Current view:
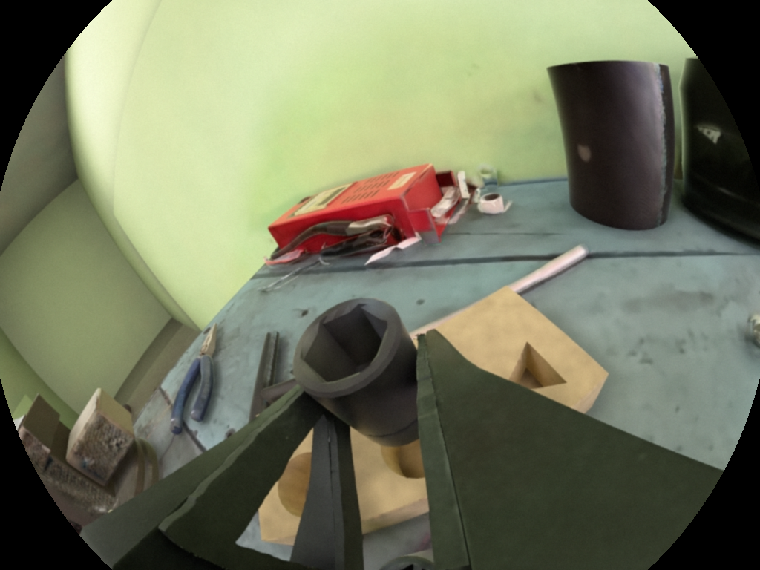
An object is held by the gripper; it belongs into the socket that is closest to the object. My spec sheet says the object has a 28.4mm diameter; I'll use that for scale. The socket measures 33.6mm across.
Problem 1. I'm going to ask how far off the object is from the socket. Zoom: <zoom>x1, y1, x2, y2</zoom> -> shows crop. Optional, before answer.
<zoom>270, 290, 540, 560</zoom>
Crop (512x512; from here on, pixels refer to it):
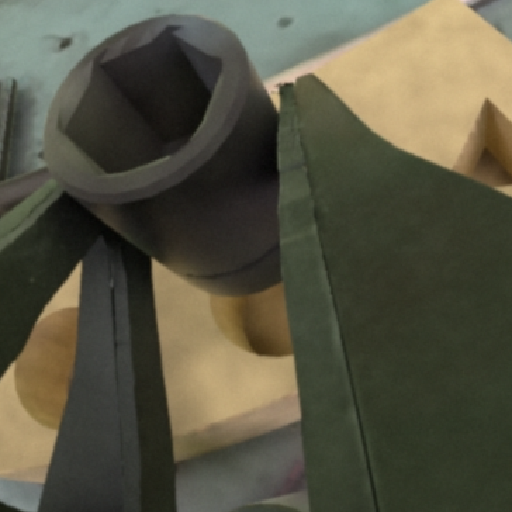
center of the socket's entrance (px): (281, 284)
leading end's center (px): (242, 221)
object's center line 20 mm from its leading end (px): (195, 167)
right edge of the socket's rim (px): (358, 267)
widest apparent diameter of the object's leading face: 163 px
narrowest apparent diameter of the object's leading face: 137 px
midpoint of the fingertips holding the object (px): (204, 146)
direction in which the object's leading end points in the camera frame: [0.39, 0.72, 0.58]
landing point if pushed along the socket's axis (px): (287, 275)
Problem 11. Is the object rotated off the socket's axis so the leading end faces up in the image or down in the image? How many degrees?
2° up
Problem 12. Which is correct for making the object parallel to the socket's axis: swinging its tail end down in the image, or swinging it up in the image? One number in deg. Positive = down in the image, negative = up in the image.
-2
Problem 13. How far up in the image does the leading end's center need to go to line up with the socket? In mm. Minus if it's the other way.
-1.8
